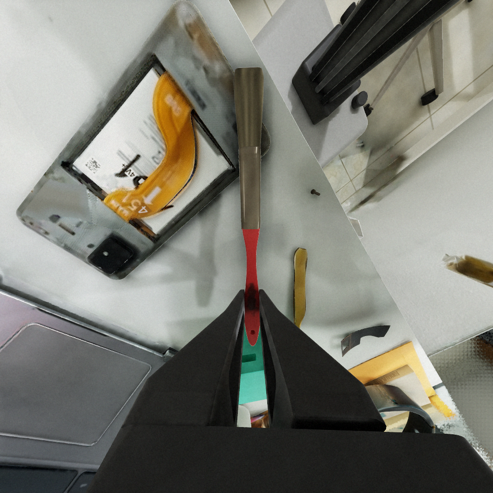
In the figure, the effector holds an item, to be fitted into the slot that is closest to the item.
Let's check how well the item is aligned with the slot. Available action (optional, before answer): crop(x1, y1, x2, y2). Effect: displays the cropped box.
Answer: crop(190, 290, 290, 390)
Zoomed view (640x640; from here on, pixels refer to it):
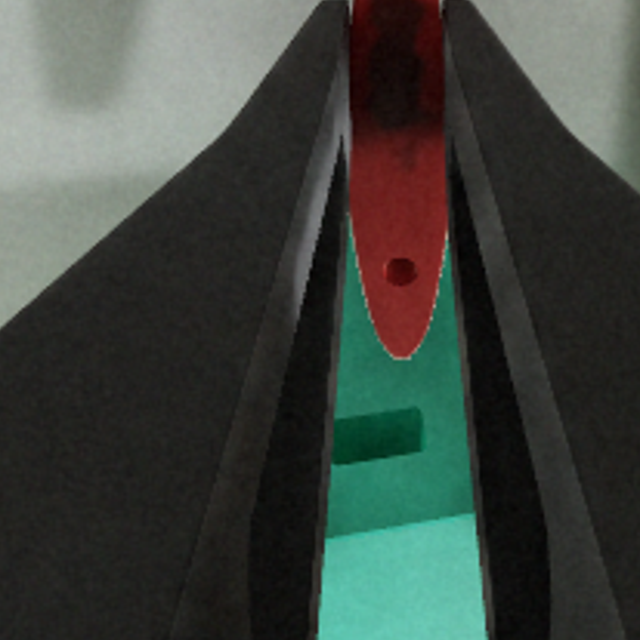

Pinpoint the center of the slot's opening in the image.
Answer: (376, 435)

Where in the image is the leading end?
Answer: (401, 344)

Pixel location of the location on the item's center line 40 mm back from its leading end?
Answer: (396, 81)

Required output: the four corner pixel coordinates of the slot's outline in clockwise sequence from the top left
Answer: (326, 421), (420, 406), (428, 450), (330, 467)

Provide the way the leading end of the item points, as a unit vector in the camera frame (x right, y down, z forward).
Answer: [0.03, 0.96, 0.28]

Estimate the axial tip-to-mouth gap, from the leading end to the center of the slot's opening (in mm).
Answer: 16.5 mm

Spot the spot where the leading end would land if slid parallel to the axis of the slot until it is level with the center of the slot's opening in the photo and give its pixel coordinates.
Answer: (402, 421)

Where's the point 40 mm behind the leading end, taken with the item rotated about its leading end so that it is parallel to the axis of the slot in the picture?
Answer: (396, 116)

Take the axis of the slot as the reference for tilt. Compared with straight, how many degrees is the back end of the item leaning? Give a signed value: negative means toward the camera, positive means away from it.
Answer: +7.9°

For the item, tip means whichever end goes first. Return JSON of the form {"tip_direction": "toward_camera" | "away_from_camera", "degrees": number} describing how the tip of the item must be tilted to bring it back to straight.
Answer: {"tip_direction": "away_from_camera", "degrees": 7.9}

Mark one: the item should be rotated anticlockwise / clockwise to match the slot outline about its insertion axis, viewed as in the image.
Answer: anticlockwise

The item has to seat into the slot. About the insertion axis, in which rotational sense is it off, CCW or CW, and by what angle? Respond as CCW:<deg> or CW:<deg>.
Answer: CW:7.6

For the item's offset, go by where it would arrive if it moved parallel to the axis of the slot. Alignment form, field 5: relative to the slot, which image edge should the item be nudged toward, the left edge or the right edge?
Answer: Left edge

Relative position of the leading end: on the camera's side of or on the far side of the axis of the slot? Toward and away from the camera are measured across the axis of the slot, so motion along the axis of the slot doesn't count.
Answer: far side

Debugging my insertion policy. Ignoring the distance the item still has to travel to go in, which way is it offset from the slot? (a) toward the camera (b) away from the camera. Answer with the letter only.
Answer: b
